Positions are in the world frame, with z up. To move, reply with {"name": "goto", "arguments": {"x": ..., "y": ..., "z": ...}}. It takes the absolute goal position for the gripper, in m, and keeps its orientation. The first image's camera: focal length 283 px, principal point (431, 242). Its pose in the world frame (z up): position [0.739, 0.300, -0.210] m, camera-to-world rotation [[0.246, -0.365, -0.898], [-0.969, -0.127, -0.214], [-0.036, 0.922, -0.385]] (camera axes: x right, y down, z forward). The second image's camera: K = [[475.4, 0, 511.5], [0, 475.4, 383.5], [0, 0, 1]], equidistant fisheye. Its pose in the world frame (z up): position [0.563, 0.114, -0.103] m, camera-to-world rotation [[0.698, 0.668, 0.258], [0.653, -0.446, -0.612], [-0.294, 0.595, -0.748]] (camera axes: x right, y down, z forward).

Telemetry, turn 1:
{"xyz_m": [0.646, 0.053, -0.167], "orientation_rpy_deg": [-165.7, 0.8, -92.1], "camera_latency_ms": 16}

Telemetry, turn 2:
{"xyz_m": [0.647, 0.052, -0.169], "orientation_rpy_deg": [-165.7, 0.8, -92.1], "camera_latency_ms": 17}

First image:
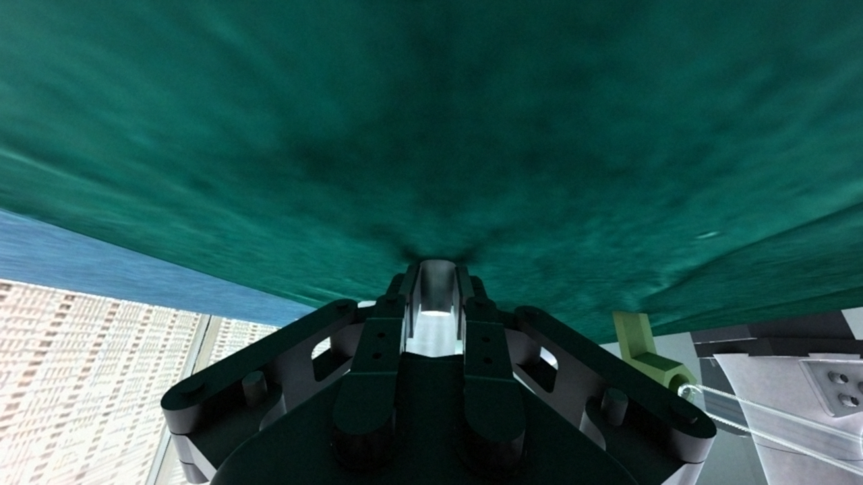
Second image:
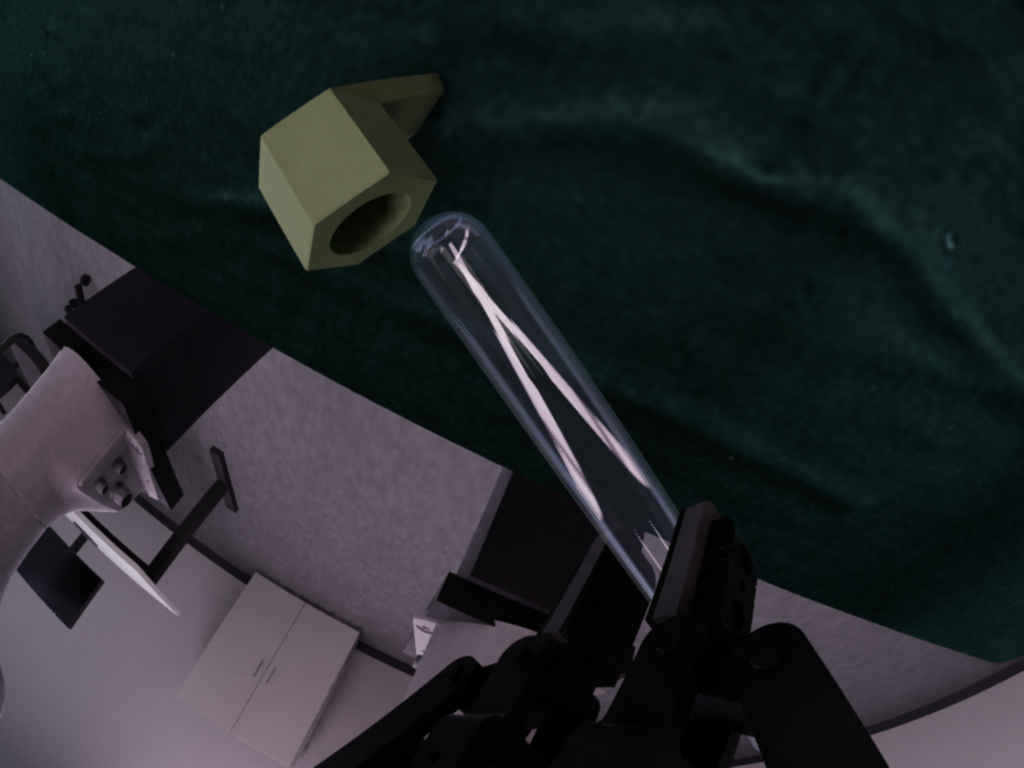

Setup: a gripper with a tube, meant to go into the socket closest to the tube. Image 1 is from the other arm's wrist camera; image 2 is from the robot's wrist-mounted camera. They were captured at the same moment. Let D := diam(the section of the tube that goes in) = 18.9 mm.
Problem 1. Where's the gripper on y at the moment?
0.052

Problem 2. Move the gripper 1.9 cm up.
{"name": "goto", "arguments": {"x": 0.647, "y": 0.052, "z": -0.150}}
